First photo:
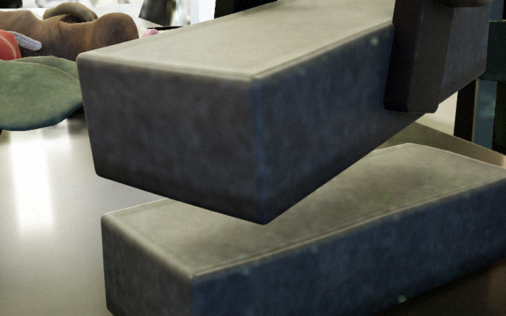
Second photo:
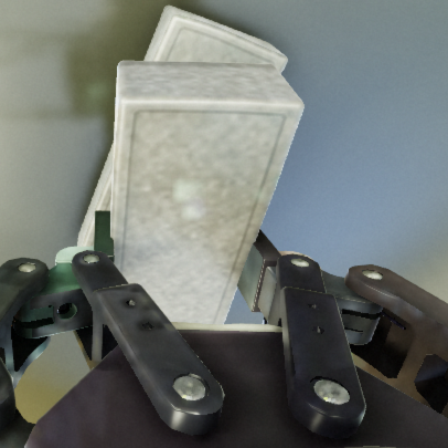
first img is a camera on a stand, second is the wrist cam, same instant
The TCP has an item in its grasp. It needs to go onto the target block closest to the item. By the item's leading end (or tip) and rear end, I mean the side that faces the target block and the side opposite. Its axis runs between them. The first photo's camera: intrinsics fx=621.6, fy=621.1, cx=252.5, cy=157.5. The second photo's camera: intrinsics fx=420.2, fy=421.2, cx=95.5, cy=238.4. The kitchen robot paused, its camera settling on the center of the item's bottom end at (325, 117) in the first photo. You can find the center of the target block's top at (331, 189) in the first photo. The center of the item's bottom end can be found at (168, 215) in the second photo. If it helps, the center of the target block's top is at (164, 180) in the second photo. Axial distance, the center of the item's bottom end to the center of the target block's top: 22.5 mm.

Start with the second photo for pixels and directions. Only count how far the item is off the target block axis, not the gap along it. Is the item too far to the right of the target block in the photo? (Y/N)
N
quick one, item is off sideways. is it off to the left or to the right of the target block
to the left
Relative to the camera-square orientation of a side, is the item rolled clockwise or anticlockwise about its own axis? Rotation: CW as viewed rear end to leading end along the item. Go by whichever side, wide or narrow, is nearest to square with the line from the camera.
clockwise
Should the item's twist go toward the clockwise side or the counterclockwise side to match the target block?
clockwise
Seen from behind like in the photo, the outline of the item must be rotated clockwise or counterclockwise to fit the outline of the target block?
clockwise
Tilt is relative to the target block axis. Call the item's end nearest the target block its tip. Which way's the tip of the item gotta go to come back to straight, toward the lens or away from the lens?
Away
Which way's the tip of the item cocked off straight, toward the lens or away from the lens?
Toward
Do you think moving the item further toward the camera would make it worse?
No
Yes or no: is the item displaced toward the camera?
No
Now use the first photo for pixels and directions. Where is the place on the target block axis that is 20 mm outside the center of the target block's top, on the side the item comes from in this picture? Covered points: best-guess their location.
(333, 123)
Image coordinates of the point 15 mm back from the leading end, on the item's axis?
(324, 64)
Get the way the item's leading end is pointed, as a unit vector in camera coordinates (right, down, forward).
[0.06, 0.93, 0.37]
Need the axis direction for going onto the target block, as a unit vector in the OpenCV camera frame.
[0.01, 0.96, 0.26]
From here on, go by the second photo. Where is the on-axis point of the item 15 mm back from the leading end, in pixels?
(172, 240)
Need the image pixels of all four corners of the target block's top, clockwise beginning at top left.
(171, 10), (294, 57), (160, 291), (72, 267)
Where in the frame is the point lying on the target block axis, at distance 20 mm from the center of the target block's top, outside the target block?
(169, 203)
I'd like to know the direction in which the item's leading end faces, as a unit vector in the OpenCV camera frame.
[0.02, -0.68, 0.73]
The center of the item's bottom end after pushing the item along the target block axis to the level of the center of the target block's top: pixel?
(163, 188)
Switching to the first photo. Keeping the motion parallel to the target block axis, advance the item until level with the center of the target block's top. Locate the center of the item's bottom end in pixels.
(324, 192)
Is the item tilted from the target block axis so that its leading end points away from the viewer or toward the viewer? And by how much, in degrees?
6.7° away
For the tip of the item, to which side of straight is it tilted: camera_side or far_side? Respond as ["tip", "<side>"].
["tip", "far_side"]
